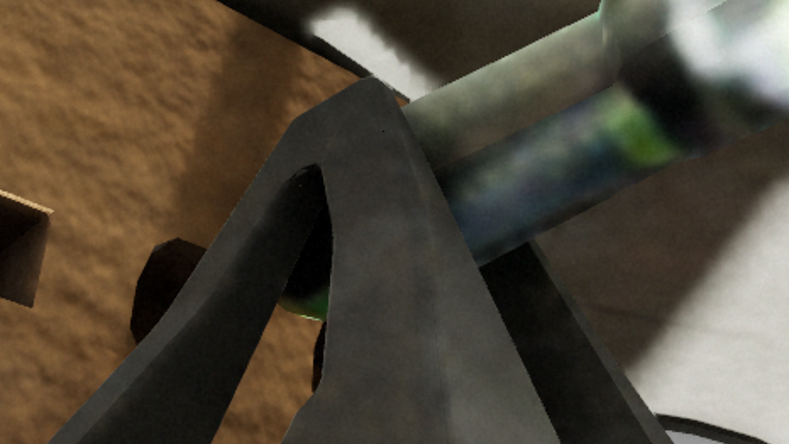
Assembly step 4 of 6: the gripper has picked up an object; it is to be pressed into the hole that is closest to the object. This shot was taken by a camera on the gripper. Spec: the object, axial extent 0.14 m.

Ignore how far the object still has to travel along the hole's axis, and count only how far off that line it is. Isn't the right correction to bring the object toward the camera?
No
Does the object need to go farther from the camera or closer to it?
Farther from the camera, by 2 mm.
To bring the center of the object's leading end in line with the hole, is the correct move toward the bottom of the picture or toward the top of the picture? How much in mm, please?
0 mm
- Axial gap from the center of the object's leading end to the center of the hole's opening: 24 mm
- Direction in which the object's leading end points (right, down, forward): [-0.69, 0.48, 0.54]
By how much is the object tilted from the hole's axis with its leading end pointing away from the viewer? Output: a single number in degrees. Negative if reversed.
-10
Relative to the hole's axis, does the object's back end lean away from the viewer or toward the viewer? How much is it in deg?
Away, 10 degrees
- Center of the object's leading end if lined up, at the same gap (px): (294, 261)
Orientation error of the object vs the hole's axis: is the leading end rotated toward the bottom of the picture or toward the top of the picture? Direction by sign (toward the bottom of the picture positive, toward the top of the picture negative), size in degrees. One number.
1
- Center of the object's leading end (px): (287, 268)
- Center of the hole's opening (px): (196, 314)
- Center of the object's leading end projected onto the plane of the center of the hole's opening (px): (190, 320)
